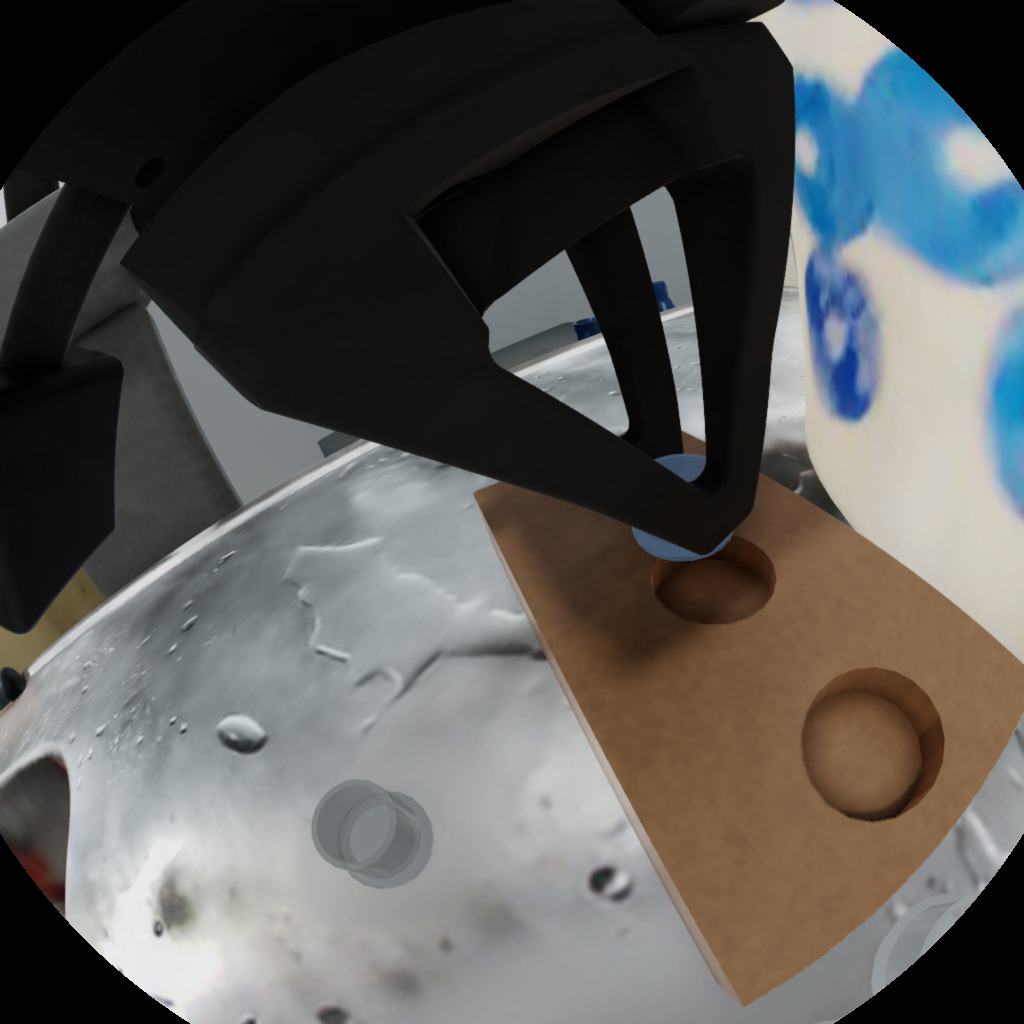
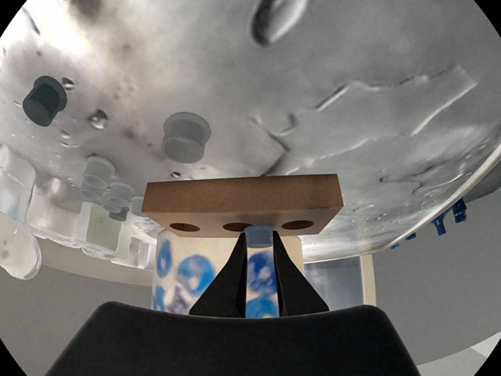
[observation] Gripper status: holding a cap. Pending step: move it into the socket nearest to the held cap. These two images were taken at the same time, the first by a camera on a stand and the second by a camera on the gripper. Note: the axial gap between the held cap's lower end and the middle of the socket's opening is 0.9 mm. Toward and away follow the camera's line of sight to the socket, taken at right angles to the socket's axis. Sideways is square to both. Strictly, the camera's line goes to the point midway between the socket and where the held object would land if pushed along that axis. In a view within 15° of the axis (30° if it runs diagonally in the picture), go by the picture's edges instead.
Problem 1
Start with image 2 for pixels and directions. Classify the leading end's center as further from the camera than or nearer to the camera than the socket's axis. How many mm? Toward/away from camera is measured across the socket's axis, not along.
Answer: 1.9 mm further
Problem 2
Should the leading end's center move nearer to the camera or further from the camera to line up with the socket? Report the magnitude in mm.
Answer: 1.9 mm nearer
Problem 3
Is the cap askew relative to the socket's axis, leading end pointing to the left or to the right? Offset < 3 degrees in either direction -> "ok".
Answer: ok
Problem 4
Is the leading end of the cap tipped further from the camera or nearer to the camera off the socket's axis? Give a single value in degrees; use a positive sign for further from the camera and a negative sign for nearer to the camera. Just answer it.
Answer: 0
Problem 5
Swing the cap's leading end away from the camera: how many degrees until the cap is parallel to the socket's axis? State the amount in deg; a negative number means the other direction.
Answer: 0
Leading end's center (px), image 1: (683,527)
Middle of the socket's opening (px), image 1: (713,573)
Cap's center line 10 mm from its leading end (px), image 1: (681,488)
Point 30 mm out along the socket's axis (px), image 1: (713,430)
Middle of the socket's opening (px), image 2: (239,227)
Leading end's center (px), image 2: (258,229)
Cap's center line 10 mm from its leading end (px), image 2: (259,242)
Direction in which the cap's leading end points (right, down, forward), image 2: [-0.02, -0.89, 0.46]
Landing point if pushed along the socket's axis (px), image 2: (258,228)
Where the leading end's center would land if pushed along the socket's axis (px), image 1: (683,530)
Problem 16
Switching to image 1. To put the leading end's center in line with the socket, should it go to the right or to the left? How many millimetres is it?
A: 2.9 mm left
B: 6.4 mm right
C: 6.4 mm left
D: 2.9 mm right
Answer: B
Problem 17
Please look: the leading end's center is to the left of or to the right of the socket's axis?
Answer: Left
